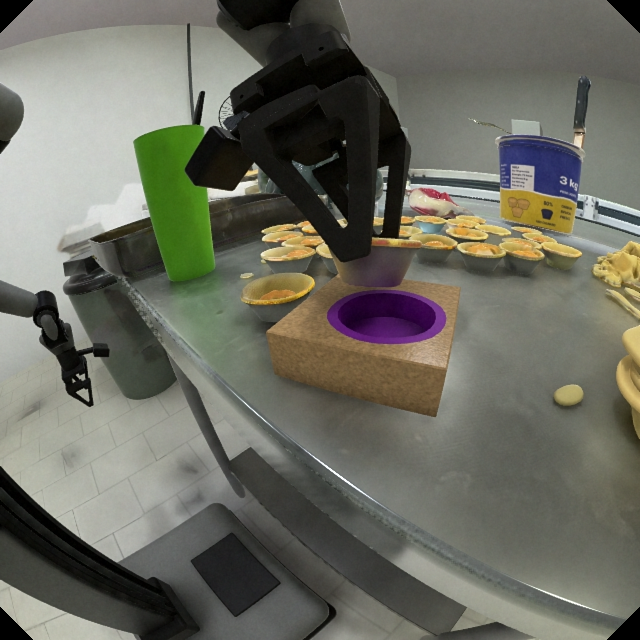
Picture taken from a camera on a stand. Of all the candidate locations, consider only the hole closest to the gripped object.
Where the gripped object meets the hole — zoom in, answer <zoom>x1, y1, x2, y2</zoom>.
<zoom>260, 210, 480, 430</zoom>
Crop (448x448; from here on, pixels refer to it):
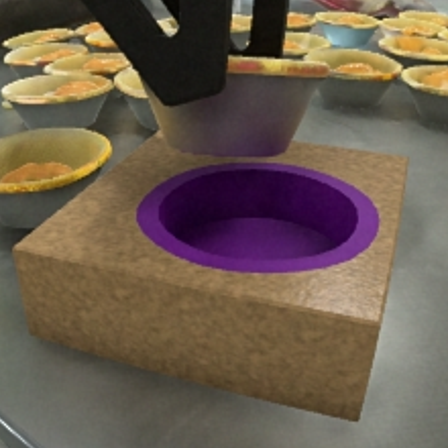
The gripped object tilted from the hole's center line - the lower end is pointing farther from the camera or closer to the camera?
Closer
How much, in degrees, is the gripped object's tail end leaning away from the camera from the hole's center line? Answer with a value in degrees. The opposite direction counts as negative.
+15
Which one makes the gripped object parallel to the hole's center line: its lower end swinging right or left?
Right
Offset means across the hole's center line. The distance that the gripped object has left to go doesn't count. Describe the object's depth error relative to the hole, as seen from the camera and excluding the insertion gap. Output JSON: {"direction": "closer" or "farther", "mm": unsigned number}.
{"direction": "farther", "mm": 15.7}
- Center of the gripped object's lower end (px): (226, 150)
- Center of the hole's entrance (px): (258, 208)
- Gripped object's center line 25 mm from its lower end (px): (230, 55)
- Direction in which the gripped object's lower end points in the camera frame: [-0.02, 0.97, 0.24]
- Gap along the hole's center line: 9.1 mm
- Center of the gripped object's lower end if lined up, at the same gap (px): (259, 175)
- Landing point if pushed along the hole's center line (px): (226, 181)
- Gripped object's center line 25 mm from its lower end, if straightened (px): (224, 57)
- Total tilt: 15 degrees
